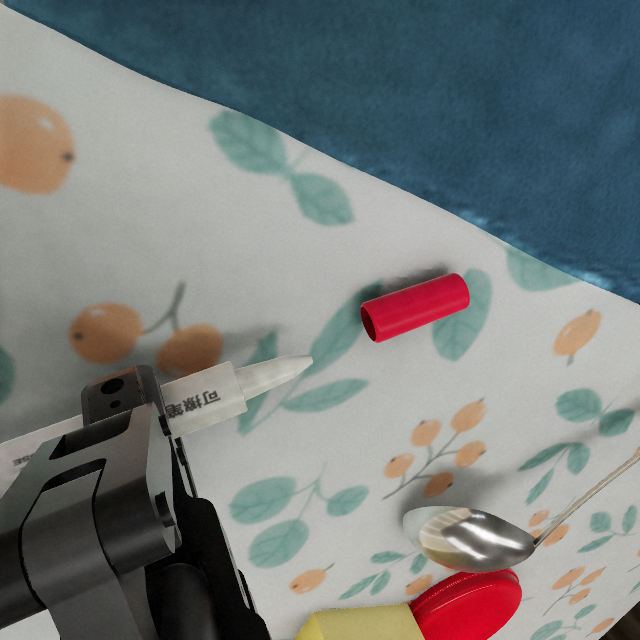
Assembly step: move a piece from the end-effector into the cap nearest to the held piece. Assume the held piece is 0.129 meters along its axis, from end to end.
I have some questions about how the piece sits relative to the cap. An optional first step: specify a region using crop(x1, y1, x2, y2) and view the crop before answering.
crop(250, 230, 450, 430)
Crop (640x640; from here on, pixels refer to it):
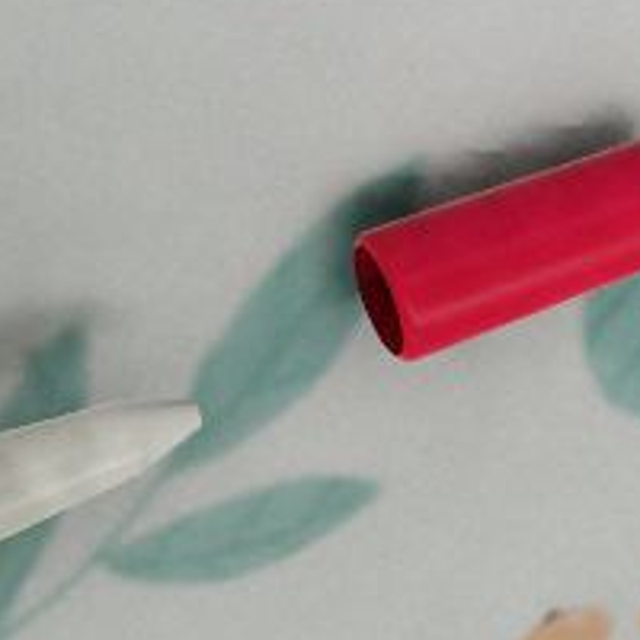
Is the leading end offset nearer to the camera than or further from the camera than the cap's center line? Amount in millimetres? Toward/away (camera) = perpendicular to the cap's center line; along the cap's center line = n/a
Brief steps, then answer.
Leading end at (197, 411), cap at (378, 300)
Gap along the axis ≈ 24.5 mm
Pushed straight in, it lands at (407, 333)
Its miss has a component of 16.1 px nearer to the camera
Scale that way ≈ 2.36 px/mm
Offset = 16.1 / 2.36 = 6.8 mm
Final answer: Nearer, 6.8 mm
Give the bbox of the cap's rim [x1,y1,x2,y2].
[353, 245, 402, 356]
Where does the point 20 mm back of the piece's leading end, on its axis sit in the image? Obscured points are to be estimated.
(19, 477)
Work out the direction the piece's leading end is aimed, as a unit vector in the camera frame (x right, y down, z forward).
[0.92, -0.33, 0.22]
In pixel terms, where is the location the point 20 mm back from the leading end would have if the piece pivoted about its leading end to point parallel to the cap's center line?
(18, 477)
